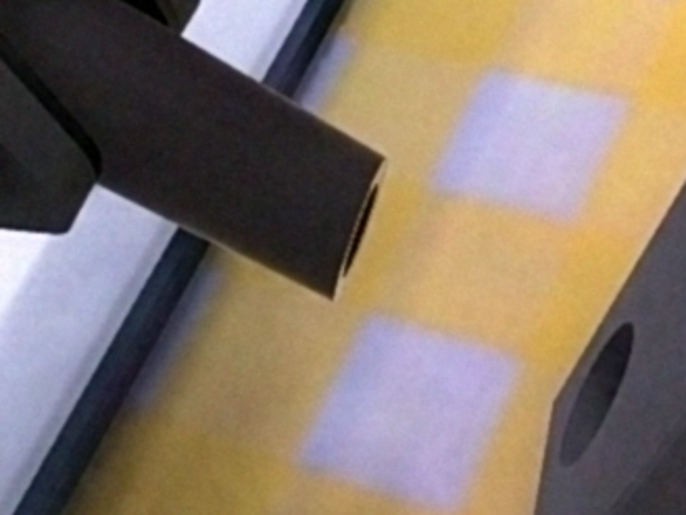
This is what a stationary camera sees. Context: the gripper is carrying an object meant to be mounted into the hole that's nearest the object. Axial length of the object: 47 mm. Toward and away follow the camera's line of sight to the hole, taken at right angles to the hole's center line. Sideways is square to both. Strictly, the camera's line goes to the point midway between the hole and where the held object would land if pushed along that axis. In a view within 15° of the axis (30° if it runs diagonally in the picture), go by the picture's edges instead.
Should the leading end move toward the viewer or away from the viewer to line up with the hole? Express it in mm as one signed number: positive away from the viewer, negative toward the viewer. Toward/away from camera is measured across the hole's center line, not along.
-5.3

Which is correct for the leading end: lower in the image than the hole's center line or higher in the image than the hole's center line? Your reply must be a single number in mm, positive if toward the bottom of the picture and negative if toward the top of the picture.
-4.8

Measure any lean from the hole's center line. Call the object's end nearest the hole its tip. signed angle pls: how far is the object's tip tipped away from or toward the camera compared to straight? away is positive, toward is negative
+5°

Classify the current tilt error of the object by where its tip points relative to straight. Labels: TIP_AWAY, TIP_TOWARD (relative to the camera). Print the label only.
TIP_AWAY

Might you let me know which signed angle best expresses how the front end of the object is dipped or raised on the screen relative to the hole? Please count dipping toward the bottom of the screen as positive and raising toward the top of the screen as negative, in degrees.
+2°

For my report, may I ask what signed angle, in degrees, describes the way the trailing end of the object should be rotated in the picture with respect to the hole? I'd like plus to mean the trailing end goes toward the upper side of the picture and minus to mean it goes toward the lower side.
-2°

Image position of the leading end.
(364, 231)

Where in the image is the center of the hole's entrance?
(594, 395)

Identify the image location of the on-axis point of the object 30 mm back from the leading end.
(47, 63)

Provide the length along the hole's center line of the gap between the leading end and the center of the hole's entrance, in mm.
27.9 mm

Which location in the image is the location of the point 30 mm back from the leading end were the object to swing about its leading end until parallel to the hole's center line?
(57, 82)

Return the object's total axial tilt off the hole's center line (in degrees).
5°
